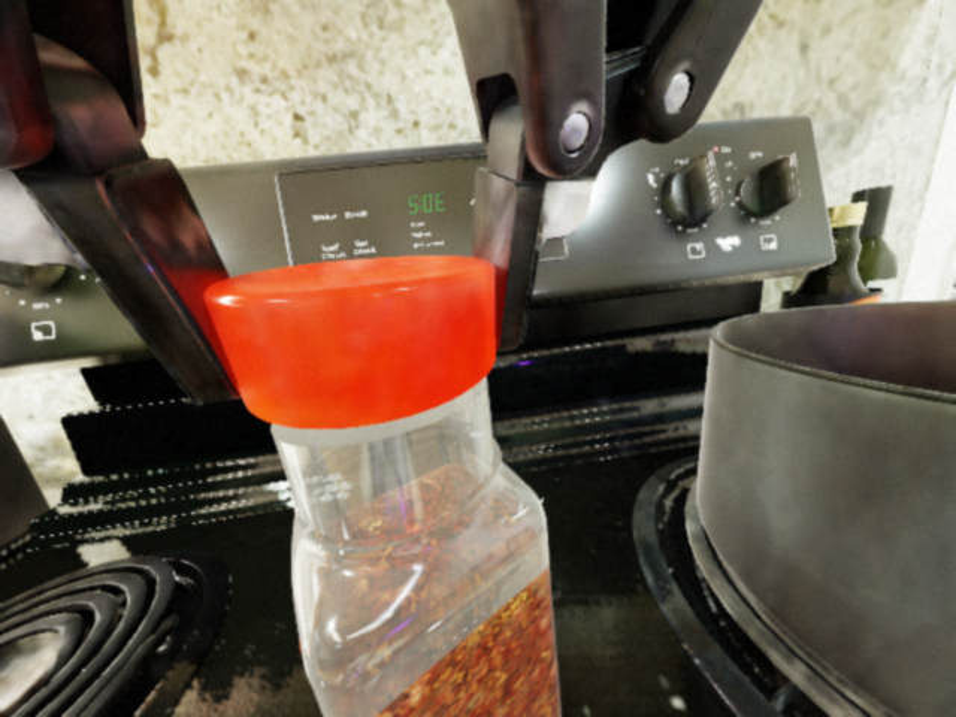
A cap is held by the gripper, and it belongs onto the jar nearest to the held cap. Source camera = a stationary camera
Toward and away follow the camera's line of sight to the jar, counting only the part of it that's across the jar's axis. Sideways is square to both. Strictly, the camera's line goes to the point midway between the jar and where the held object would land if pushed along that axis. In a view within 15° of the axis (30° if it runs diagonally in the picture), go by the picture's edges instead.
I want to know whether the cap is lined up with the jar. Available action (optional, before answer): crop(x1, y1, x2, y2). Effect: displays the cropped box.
crop(210, 250, 580, 620)
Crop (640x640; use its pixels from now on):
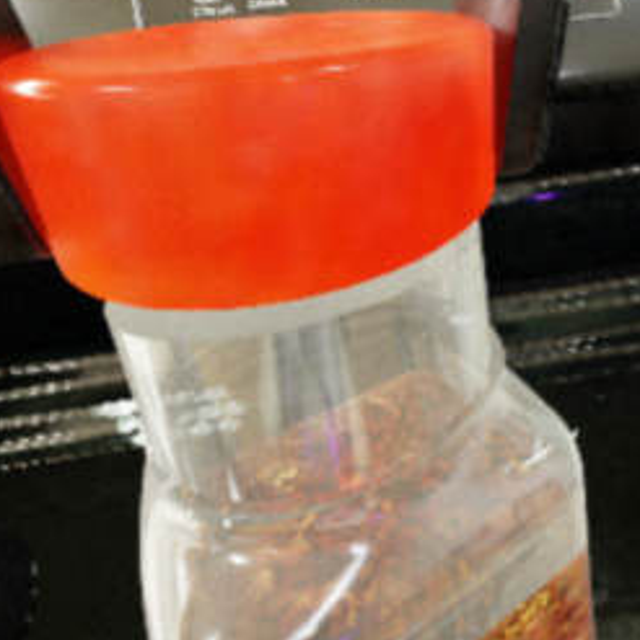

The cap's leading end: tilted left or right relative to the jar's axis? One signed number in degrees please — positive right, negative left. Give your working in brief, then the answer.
Leading end at [299, 191]
20 mm back along its center line: [272, 48]
If it were straight, that would be at [269, 47]
The difference has a component of 2.5 px right
At about 8.15 px/mm, that's 2.5 / 8.15 = 0.3 mm
Its upper end leans asin(0.3 / 20) = 1° that way, so its leading end points left
=> -1

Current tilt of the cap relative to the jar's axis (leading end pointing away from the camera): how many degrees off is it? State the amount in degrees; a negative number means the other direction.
10

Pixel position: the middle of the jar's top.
[308, 243]

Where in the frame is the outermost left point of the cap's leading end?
[68, 232]

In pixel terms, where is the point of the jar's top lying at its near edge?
[324, 319]

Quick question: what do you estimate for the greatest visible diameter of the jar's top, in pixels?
385 px

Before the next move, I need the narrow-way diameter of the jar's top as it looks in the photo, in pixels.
117 px

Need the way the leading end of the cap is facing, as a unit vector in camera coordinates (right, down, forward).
[0.04, 0.91, 0.40]

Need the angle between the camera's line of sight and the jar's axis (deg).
72°

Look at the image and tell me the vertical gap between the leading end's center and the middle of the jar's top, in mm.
7.8 mm

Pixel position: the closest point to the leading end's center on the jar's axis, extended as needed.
[297, 192]

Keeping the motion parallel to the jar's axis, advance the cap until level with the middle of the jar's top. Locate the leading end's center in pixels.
[310, 242]
